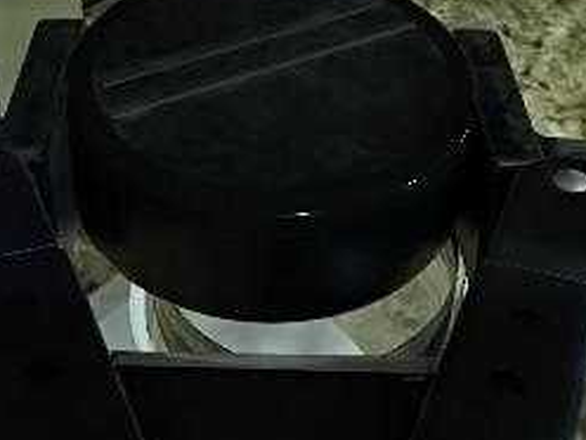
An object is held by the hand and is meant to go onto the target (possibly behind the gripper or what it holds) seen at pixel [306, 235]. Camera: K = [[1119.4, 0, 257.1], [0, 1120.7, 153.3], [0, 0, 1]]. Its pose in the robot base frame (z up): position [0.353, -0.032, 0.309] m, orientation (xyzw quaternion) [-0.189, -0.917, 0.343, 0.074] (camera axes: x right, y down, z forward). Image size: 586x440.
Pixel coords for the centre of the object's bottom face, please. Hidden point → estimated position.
[266, 177]
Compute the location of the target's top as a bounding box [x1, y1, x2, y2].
[144, 117, 468, 378]
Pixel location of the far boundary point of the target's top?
[309, 116]
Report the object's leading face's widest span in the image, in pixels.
384 px
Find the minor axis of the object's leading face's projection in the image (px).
264 px
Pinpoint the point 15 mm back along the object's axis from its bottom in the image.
[269, 95]
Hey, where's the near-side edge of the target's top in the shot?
[302, 379]
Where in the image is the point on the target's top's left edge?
[144, 228]
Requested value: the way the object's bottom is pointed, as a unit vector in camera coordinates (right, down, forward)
[-0.02, 0.75, 0.66]
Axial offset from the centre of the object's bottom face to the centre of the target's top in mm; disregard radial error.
12.4 mm
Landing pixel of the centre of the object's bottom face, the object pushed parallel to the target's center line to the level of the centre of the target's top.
[265, 229]
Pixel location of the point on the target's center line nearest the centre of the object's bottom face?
[309, 183]
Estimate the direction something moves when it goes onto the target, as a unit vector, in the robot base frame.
[0.00, 0.00, -1.00]
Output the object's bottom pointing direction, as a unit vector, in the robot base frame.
[0.06, 0.11, -0.99]
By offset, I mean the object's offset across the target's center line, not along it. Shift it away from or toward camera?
Toward
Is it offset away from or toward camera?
Away
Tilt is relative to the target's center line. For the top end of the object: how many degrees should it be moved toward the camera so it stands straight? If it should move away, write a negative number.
+7°
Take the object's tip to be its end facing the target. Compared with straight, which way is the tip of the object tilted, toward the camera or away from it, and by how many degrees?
Toward the camera, 7°
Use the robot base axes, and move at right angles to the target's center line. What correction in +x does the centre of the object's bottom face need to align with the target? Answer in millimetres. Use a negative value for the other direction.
-5.2
